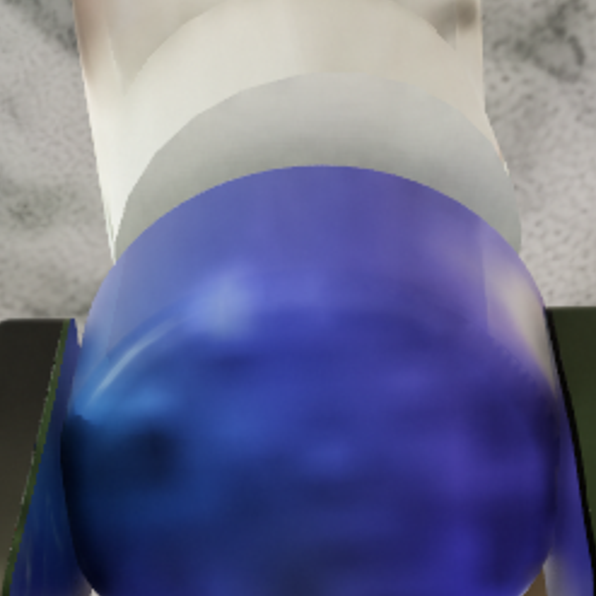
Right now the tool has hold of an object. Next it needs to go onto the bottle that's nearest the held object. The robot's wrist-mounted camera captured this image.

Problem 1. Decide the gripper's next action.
Swing the object's tail end 7.6° right, pivoting on its leading end. Move the object 2.2 mm right and 2.7 mm towards the camera. Then slide it straight on.
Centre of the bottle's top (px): (318, 262)
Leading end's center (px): (317, 374)
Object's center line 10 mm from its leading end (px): (317, 449)
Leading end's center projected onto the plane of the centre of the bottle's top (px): (298, 294)
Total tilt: 7.6°
